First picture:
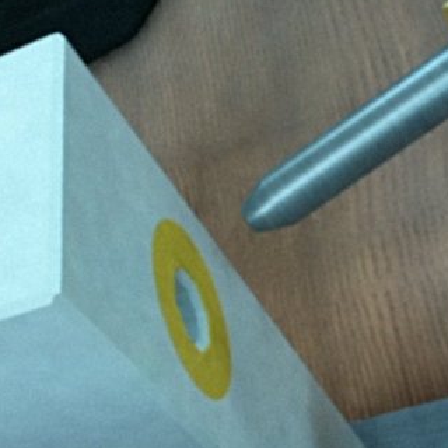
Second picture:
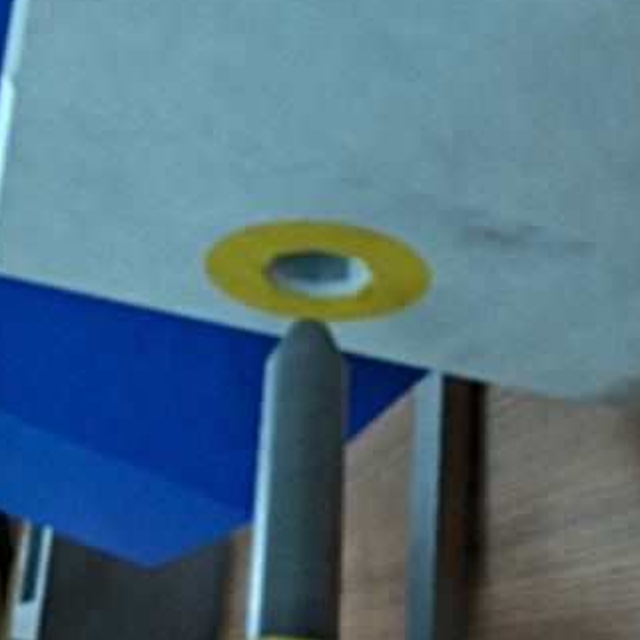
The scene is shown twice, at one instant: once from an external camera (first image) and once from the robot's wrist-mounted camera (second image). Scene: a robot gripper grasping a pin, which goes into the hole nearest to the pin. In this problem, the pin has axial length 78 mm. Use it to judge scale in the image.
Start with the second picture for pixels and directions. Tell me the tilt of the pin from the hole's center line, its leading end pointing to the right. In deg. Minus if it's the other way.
-1
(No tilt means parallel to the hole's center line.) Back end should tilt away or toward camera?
away
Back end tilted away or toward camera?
toward
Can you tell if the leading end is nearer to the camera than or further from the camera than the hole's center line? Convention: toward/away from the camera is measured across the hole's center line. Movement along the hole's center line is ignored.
Nearer
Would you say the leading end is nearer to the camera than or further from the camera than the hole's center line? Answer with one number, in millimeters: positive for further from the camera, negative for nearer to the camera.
-9.3
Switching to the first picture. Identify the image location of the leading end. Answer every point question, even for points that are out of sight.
(247, 222)
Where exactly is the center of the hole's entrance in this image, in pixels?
(193, 309)
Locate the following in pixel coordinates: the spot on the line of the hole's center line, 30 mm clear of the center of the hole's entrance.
(407, 241)
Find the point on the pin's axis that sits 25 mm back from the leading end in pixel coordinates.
(404, 112)
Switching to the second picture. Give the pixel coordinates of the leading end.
(309, 329)
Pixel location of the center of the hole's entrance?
(316, 276)
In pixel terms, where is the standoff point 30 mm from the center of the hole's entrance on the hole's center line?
(297, 535)
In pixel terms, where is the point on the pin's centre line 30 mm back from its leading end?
(294, 603)
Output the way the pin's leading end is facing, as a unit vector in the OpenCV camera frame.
[0.04, -0.86, 0.51]
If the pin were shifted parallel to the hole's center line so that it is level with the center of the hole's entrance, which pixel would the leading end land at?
(316, 236)
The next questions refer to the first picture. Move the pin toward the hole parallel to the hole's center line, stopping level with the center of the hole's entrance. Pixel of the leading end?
(178, 245)
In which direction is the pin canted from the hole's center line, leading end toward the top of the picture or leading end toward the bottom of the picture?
Down
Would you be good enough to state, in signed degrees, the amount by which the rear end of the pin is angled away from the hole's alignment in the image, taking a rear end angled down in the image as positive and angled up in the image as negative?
-16°
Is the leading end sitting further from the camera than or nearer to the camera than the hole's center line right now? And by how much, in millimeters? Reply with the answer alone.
Further, 2.5 mm
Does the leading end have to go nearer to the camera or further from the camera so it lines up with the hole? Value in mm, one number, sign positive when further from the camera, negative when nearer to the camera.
-2.5
